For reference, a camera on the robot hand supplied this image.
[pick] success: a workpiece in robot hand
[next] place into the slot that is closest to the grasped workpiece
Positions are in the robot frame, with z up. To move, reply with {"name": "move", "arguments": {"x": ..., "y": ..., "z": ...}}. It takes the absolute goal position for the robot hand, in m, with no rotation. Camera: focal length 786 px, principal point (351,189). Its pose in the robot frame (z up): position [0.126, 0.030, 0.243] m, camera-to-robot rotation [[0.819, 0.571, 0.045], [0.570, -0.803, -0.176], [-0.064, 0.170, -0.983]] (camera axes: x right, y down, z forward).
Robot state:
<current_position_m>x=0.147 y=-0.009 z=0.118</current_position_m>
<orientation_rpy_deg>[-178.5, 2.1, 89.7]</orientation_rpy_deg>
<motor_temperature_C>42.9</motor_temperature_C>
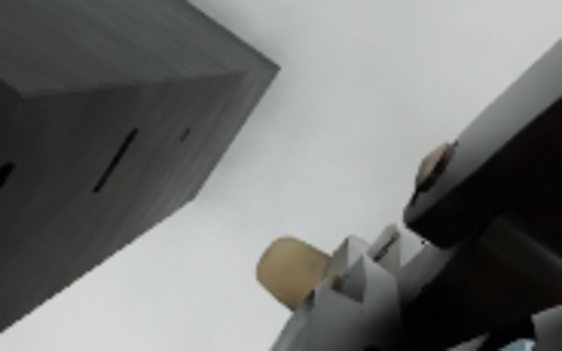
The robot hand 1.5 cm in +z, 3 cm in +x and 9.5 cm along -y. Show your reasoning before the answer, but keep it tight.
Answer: Now at x=0.147 y=-0.009 z=0.118
Move by x=0.030 y=-0.095 z=0.015
x: 0.147 + 0.030 = 0.177
y: -0.009 - 0.095 = -0.104
z: 0.118 + 0.015 = 0.133
Answer: {"name": "move", "arguments": {"x": 0.177, "y": -0.104, "z": 0.133}}
